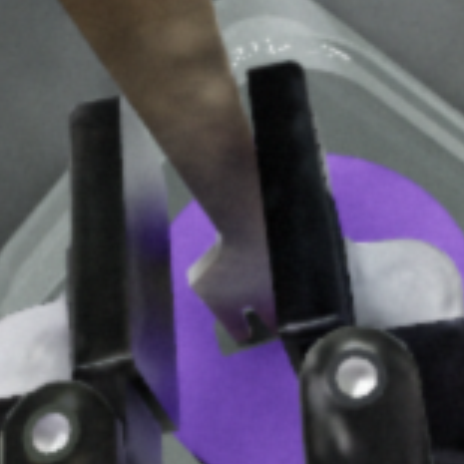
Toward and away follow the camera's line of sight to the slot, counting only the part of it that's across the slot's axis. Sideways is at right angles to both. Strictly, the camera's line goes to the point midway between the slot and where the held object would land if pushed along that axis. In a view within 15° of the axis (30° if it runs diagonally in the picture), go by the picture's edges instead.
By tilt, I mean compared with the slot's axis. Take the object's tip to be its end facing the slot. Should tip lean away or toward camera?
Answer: toward
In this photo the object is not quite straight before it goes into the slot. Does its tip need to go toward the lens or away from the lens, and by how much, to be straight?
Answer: Toward the lens, 6.1°
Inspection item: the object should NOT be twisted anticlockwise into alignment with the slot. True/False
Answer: False
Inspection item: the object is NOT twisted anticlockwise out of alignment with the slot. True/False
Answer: True
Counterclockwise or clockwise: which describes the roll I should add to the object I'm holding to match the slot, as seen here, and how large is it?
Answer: Counterclockwise, 7.4°.
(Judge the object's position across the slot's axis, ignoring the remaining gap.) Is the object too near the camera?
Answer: Yes
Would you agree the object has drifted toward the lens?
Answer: Yes
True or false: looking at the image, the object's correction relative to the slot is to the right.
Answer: True
